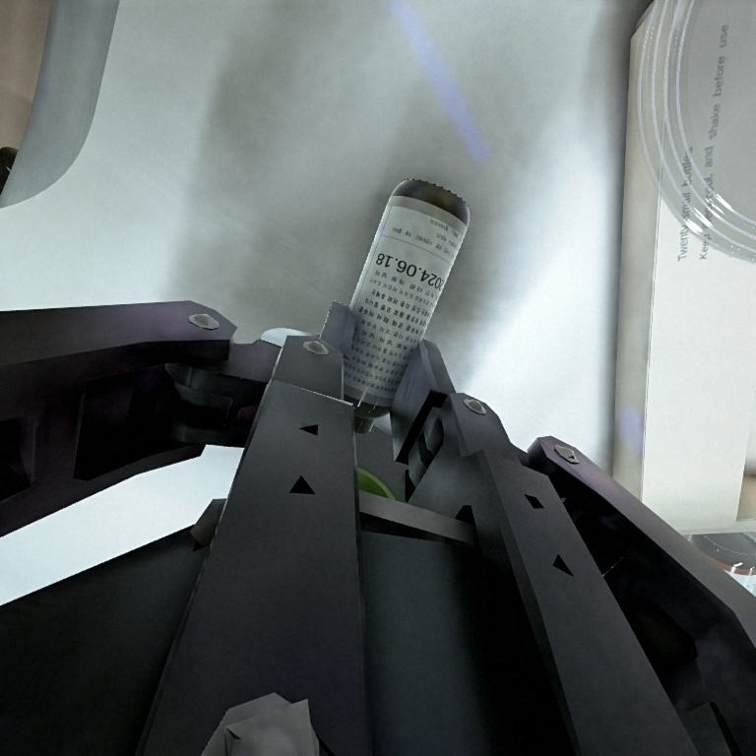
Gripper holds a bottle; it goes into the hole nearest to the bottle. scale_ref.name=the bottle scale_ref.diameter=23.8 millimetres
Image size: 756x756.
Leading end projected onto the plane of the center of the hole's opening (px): [318, 469]
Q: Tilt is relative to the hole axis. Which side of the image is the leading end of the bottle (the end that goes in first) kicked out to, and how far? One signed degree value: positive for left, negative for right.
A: -10°
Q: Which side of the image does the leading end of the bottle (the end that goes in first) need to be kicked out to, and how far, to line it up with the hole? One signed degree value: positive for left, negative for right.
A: 10°
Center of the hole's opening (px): [361, 496]
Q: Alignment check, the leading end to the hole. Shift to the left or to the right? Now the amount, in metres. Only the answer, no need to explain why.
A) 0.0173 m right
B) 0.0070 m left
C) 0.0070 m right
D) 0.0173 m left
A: A
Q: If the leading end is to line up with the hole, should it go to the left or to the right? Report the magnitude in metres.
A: Right, 0.0173 m
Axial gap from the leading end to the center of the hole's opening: 0.0212 m
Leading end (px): [347, 421]
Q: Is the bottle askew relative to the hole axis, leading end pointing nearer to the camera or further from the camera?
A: Nearer
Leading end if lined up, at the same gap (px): [393, 450]
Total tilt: 12 degrees
